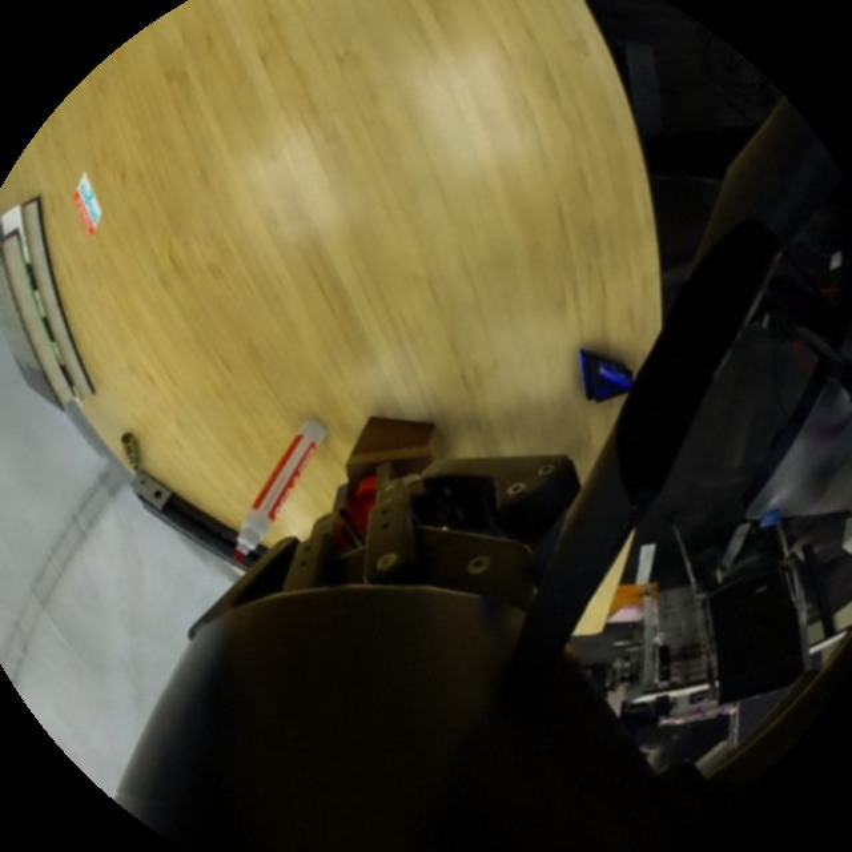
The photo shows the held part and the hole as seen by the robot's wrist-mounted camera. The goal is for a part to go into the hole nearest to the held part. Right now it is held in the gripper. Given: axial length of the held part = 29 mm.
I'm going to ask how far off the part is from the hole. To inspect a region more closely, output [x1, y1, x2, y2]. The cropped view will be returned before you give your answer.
[300, 400, 440, 540]
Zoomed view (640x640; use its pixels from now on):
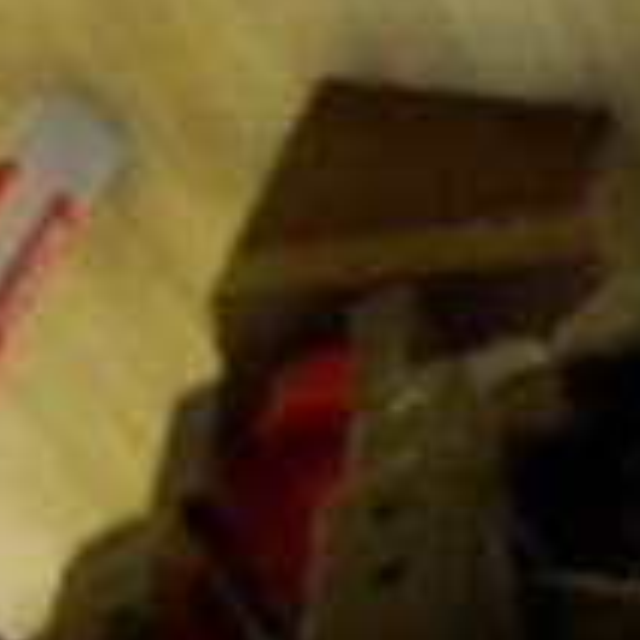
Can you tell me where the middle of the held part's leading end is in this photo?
(336, 407)
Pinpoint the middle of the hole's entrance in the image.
(340, 402)
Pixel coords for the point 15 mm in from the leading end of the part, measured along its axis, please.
(337, 457)
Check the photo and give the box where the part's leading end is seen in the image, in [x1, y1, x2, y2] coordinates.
[271, 345, 402, 466]
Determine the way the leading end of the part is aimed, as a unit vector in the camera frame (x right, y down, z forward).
[-0.15, -0.19, 0.97]
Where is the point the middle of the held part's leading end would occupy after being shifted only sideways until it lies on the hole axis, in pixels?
(339, 406)
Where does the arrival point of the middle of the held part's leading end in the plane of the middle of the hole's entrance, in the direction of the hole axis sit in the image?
(337, 403)
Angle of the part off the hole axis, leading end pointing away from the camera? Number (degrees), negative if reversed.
0
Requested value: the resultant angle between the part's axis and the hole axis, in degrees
3°
